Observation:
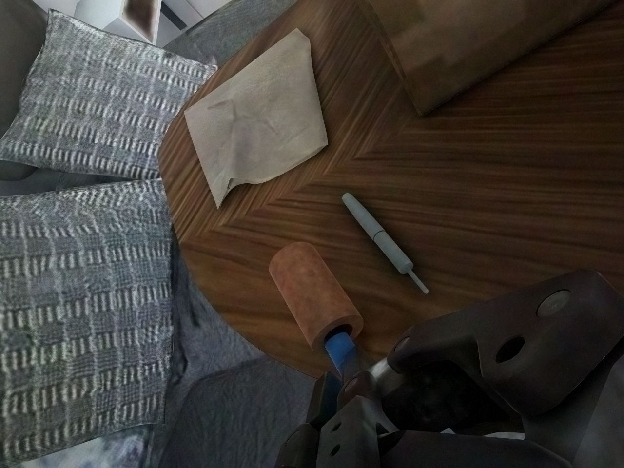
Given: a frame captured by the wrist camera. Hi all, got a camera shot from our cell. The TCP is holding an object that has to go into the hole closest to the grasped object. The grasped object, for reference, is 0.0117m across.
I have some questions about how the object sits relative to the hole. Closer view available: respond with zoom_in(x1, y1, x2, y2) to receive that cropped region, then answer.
zoom_in(270, 270, 370, 370)
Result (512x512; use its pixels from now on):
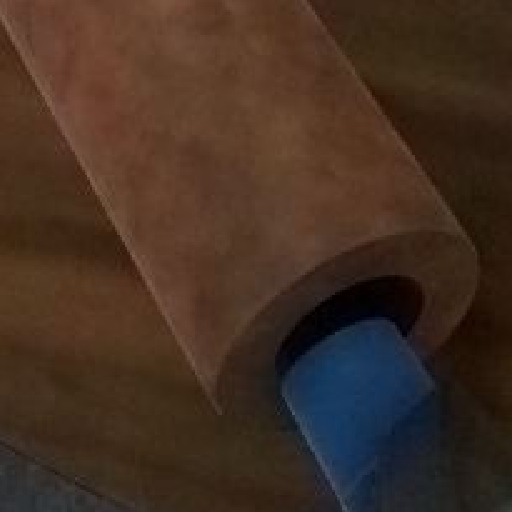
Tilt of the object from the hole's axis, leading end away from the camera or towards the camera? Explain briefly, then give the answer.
Leading end at [337, 357]
10 mm back along its center line: [403, 466]
If it were straight, that would be at [400, 461]
The difference has a component of 6.8 px away from the camera
At about 5.69 px/mm, that's 6.8 / 5.69 = 1.2 mm
Its tail end leans asin(1.2 / 10) = 7° that way, so its leading end points towards the camera
Answer: towards
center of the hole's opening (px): [349, 333]
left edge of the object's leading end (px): [280, 393]
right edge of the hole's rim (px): [421, 287]
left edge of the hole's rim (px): [277, 379]
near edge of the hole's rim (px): [328, 297]
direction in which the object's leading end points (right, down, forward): [-0.47, -0.69, 0.55]
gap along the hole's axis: 1.2 mm
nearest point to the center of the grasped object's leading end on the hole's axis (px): [356, 345]
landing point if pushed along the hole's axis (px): [330, 345]
